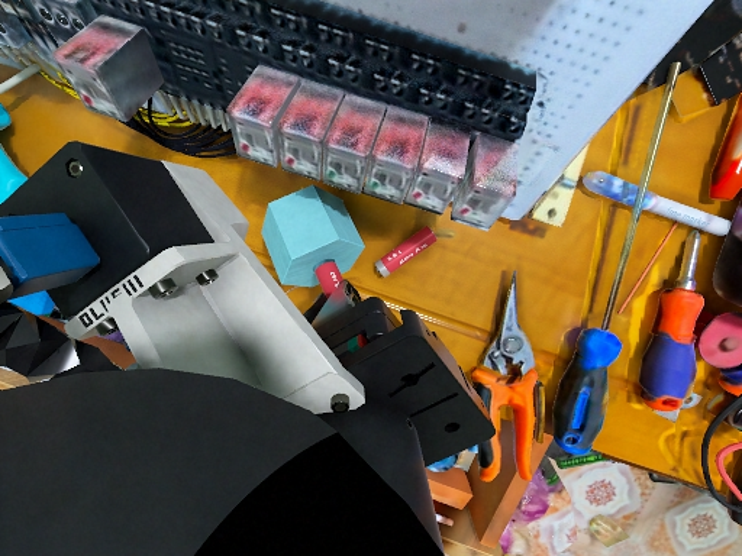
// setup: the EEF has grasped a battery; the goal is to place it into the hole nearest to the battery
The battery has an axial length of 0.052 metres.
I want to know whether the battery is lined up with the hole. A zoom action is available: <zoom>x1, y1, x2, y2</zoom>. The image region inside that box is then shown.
<zoom>240, 190, 390, 340</zoom>
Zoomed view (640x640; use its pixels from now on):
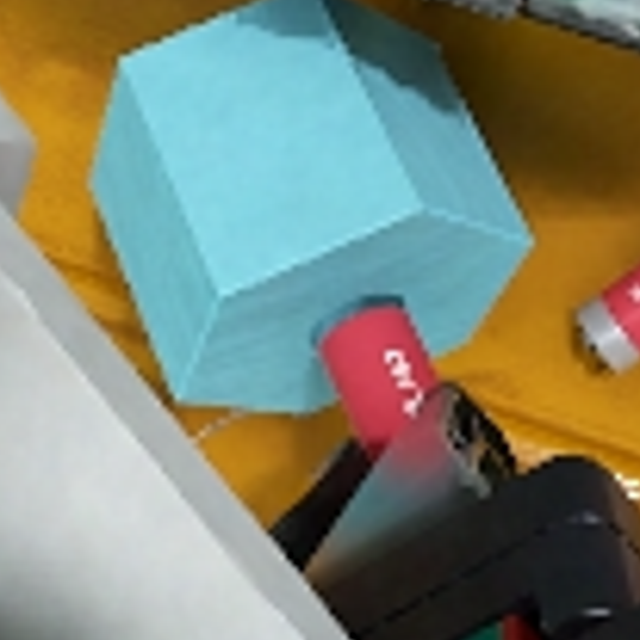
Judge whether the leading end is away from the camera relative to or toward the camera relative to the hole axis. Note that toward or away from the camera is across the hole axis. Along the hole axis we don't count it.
Toward
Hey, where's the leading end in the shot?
(361, 328)
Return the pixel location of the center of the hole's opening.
(358, 323)
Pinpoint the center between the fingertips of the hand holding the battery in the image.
(418, 445)
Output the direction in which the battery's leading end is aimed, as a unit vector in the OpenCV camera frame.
[-0.43, -0.85, 0.31]
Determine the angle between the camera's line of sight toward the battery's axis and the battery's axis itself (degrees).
67
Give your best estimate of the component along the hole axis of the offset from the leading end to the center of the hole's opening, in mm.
5.3
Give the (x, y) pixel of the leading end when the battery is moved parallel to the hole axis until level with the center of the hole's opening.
(348, 299)
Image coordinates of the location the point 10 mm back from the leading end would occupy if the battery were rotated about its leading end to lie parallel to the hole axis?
(387, 385)
